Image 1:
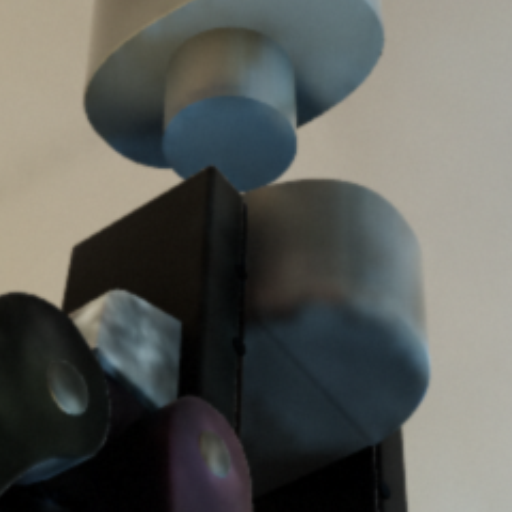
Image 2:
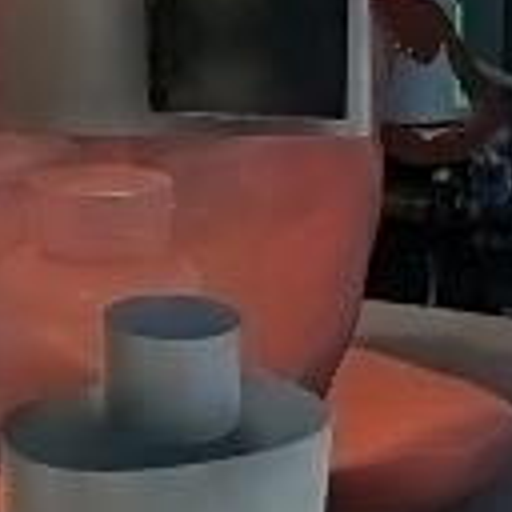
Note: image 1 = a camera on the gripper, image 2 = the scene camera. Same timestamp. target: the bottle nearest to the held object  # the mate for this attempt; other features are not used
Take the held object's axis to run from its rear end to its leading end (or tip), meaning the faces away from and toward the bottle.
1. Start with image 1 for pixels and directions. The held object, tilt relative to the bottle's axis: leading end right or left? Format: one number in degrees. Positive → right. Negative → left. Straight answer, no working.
+3

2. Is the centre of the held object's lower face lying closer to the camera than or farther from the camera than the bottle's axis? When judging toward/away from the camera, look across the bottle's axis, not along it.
farther

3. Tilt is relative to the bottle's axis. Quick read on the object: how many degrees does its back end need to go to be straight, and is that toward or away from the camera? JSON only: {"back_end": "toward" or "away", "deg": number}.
{"back_end": "away", "deg": 8}

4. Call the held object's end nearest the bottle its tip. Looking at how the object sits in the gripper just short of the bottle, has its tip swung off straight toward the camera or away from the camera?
Its tip has swung 8° away from the camera.

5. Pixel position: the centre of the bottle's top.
[229, 146]

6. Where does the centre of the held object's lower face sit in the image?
[245, 294]

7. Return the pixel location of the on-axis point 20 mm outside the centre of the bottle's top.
[229, 258]

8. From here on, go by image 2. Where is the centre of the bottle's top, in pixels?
[172, 315]

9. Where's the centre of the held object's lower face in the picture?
[189, 132]

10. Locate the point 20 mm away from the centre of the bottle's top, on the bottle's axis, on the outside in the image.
[176, 161]

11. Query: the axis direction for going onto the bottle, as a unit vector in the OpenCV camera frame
[-0.01, 0.94, 0.35]

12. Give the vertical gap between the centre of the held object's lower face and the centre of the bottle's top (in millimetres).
24.0 mm

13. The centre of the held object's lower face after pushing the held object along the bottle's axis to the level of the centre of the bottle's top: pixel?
[183, 322]

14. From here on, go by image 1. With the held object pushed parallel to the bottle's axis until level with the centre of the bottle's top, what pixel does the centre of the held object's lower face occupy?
[244, 157]

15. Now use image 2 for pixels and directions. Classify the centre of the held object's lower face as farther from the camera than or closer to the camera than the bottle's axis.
closer

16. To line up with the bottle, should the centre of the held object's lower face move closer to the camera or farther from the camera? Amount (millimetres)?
farther, 2.5 mm
